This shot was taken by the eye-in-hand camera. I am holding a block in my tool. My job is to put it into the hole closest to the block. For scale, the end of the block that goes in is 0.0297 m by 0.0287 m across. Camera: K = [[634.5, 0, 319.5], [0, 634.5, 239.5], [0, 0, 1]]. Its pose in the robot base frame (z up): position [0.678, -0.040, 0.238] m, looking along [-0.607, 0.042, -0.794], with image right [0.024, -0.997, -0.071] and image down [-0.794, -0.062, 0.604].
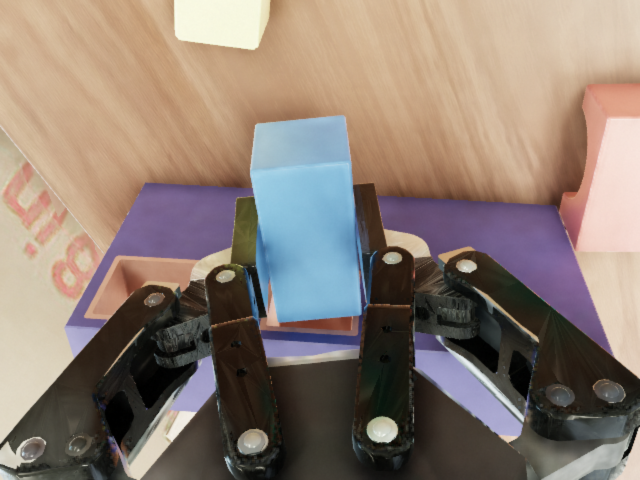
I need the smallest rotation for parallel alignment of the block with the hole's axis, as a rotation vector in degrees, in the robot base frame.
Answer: [0, 1, -6]
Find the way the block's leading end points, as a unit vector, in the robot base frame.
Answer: [-0.99, -0.12, -0.01]
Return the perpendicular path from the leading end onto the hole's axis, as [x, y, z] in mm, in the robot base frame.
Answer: [0.0, 2.1, 0.3]
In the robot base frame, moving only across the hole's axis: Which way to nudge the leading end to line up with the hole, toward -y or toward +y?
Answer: +y
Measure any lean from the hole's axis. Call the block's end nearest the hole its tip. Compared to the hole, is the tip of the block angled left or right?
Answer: Right.
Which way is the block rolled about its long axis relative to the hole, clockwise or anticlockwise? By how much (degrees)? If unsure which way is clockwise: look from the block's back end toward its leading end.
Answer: 6.1° anticlockwise
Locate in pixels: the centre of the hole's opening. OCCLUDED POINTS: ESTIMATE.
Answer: (312, 298)
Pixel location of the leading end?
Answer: (318, 290)
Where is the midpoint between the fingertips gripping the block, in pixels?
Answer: (309, 212)
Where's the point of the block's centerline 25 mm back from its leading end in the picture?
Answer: (311, 235)
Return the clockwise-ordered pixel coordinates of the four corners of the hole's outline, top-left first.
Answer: (277, 268), (354, 273), (351, 331), (265, 325)
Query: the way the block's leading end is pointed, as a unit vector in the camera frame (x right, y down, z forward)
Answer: [0.09, 0.79, 0.61]
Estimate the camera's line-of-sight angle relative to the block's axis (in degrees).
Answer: 48.0
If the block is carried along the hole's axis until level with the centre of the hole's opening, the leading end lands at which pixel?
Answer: (318, 298)
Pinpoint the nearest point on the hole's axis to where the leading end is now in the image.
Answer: (312, 291)
